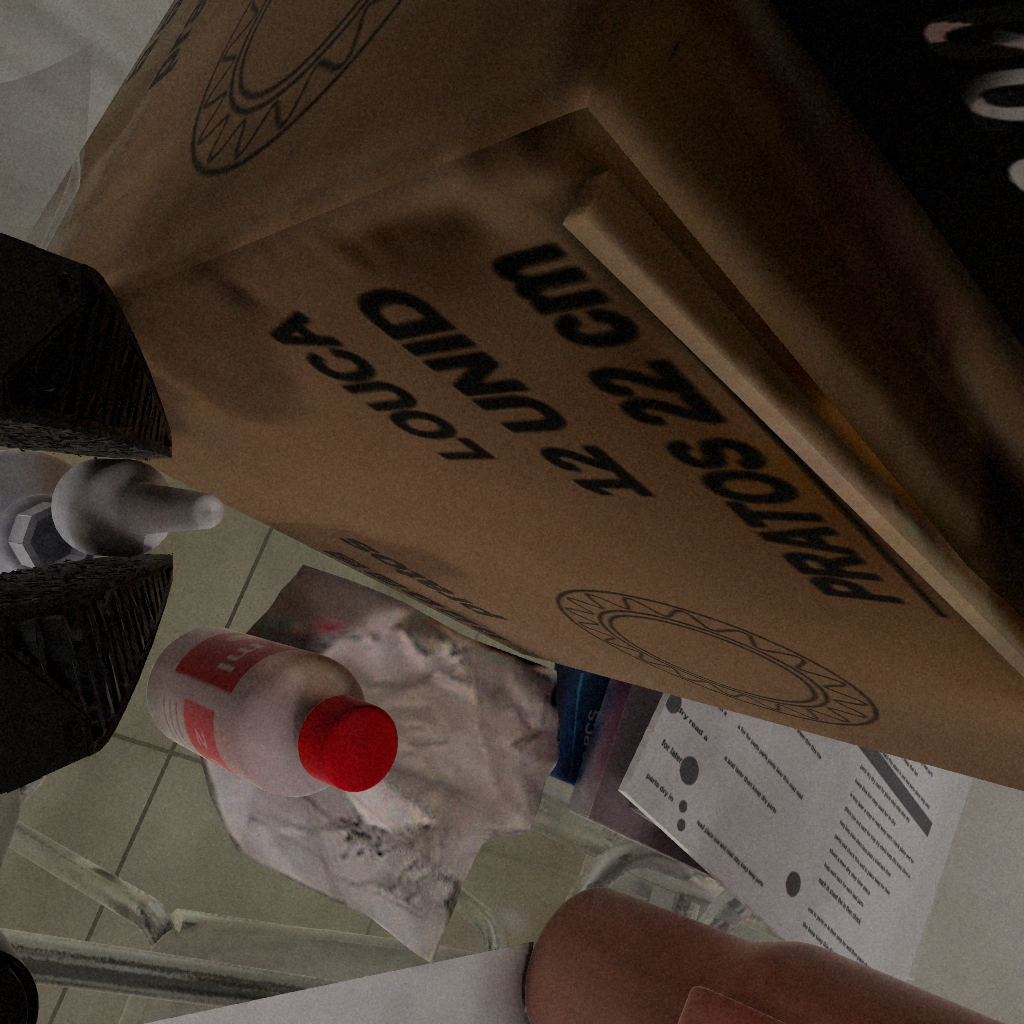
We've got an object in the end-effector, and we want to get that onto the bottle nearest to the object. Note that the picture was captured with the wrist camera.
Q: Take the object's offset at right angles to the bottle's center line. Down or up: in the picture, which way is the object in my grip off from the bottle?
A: up

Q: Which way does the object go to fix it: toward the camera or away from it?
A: Toward the camera, 4.4 mm.

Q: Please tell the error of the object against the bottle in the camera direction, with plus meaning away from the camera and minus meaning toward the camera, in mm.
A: +4.4 mm

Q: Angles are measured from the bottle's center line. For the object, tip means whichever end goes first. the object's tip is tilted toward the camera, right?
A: yes

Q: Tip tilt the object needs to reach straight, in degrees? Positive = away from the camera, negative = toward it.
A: +7°
